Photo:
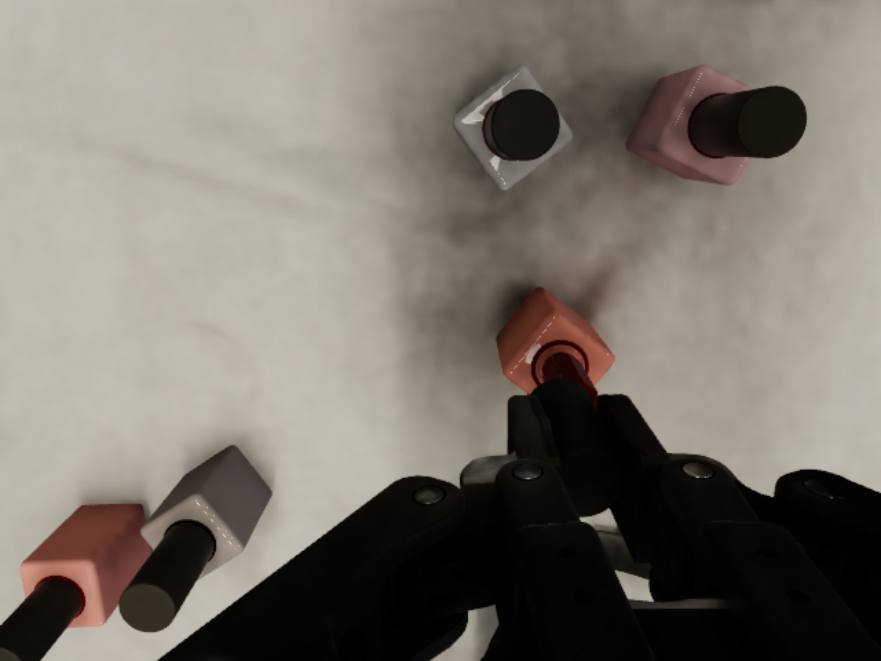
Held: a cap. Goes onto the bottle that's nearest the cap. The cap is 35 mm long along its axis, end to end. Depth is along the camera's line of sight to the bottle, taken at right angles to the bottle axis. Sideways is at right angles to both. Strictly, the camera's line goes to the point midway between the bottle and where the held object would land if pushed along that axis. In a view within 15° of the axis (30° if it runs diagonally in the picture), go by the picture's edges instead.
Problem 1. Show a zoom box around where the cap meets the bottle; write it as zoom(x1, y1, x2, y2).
zoom(470, 320, 670, 520)
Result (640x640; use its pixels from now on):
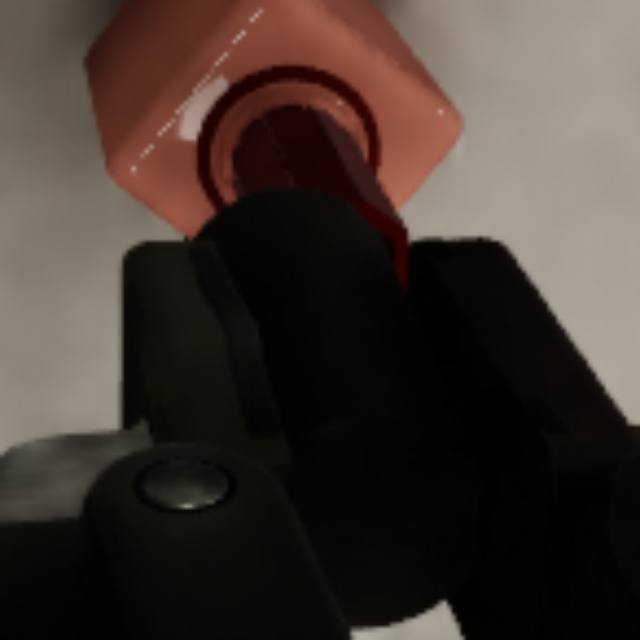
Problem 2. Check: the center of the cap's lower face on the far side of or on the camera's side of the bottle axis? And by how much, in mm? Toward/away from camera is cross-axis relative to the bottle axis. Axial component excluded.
6.1 mm to the camera's side
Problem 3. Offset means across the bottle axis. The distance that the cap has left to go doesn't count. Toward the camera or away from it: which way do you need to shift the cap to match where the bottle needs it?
Away
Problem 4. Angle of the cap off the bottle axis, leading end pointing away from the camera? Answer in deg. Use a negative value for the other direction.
-7
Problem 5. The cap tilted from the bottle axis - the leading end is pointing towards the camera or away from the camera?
Towards
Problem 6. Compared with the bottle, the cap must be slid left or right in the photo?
Right
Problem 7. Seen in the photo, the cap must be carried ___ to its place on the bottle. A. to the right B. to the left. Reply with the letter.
A
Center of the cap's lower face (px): (283, 280)
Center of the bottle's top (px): (342, 268)
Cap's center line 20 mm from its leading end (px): (326, 411)
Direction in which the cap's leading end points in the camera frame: [0.00, -0.37, 0.93]
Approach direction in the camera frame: [0.02, -0.25, 0.97]
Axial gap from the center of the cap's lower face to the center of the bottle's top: 12.4 mm
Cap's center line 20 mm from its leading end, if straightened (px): (323, 380)
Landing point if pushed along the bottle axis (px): (262, 228)
